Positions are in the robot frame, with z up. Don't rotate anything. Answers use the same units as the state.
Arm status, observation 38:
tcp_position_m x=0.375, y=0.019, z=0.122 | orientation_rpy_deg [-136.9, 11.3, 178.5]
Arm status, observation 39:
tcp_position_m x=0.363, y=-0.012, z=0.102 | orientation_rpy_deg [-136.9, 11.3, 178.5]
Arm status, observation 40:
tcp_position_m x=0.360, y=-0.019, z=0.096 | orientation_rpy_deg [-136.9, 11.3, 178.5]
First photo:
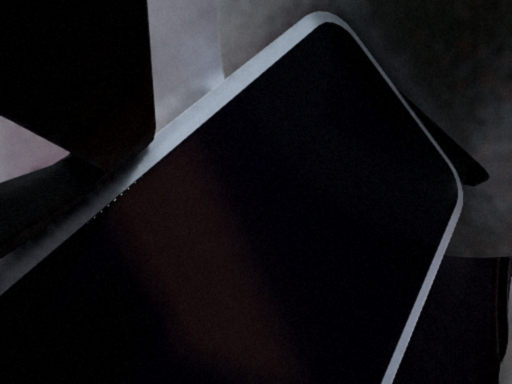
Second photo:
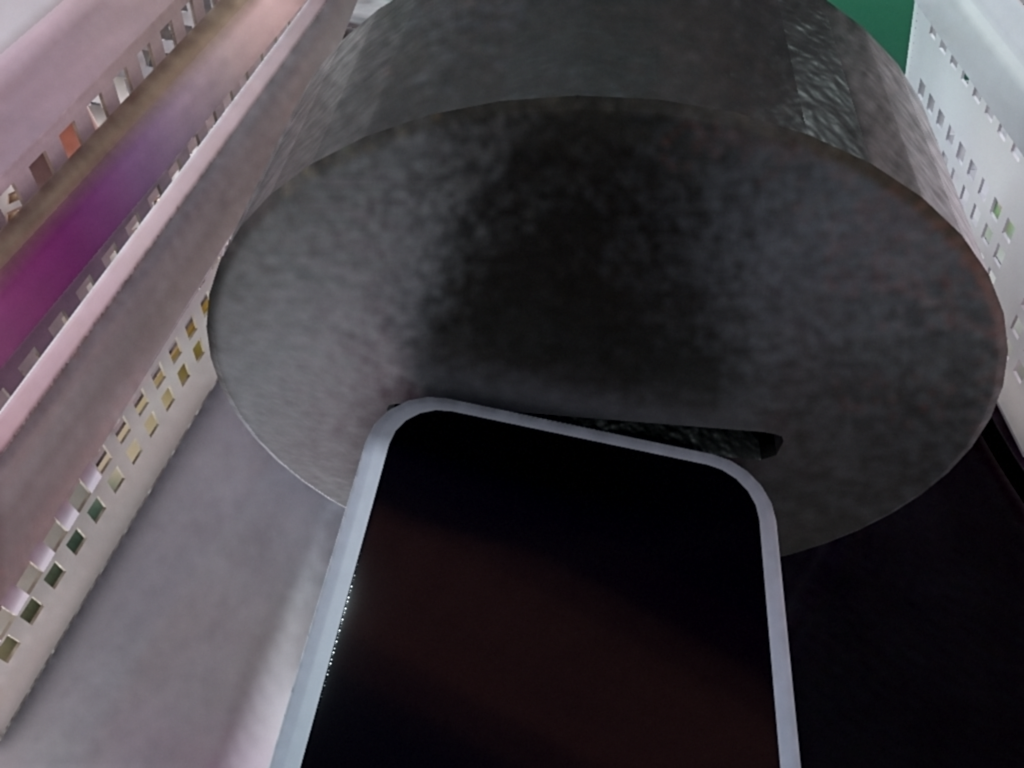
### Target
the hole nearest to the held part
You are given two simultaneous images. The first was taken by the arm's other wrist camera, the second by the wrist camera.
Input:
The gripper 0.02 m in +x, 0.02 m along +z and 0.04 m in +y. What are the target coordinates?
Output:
x=0.380, y=0.021, z=0.116
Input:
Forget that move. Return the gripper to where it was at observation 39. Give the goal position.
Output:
x=0.363, y=-0.012, z=0.102
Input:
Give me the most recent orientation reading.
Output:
[-136.9, 11.3, 178.5]
